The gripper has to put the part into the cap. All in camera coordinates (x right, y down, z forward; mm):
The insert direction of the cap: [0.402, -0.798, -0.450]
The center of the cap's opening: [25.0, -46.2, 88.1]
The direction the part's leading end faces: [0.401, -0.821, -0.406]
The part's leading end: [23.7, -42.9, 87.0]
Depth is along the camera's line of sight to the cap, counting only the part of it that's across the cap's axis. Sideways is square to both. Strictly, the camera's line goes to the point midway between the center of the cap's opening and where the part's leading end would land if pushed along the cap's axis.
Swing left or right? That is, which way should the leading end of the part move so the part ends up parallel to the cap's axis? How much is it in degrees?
right, 0.7°
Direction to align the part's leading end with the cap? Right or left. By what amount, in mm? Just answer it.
left, 0.3 mm
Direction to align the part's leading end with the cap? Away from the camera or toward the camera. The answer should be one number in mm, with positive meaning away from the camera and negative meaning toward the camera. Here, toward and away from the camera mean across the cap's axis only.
2.6
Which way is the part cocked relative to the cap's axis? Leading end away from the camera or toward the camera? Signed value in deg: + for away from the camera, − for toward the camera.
2.8
